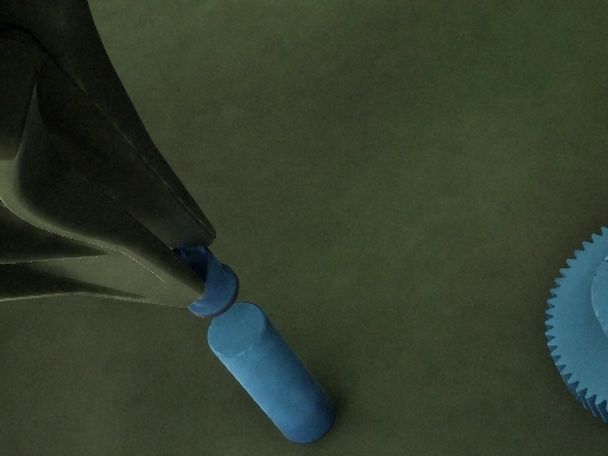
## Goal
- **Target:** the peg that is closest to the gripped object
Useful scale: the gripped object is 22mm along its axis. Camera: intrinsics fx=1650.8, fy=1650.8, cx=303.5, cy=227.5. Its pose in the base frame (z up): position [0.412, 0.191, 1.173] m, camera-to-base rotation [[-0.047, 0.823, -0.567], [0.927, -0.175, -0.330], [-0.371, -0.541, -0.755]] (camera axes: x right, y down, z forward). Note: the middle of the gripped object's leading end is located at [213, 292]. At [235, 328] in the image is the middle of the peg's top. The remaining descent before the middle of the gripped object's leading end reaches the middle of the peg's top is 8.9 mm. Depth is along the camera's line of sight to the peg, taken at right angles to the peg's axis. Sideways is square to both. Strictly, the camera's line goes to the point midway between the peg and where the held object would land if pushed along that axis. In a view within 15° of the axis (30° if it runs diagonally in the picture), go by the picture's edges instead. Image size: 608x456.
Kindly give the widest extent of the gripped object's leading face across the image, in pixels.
58
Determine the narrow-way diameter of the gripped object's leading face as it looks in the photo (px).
47
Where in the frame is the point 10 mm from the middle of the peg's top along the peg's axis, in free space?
[219, 308]
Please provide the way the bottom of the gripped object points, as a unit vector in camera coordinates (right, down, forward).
[0.37, 0.43, 0.82]
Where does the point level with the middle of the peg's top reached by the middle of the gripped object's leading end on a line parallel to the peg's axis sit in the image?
[228, 310]
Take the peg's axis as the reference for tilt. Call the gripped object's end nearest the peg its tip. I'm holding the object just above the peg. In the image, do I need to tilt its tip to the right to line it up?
No
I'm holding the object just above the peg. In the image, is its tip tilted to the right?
Yes
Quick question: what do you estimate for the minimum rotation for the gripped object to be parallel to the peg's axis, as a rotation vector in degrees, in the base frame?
[0, -7, 0]
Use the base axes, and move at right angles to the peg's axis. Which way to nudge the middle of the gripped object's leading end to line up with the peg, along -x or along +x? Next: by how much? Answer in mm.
6 mm +x
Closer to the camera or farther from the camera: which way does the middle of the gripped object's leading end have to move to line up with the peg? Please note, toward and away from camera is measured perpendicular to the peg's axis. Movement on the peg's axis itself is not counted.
Closer
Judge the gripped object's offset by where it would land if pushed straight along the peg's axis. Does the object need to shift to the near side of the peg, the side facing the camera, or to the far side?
near
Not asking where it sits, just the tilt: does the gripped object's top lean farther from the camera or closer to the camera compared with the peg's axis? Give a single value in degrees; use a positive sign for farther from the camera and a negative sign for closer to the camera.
-6
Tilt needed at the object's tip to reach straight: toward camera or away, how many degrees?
Toward, 6°
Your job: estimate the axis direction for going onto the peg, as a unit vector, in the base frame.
[0.00, 0.00, -1.00]
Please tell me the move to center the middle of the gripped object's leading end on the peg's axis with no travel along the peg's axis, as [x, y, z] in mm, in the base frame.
[5.7, 2.5, 0.0]
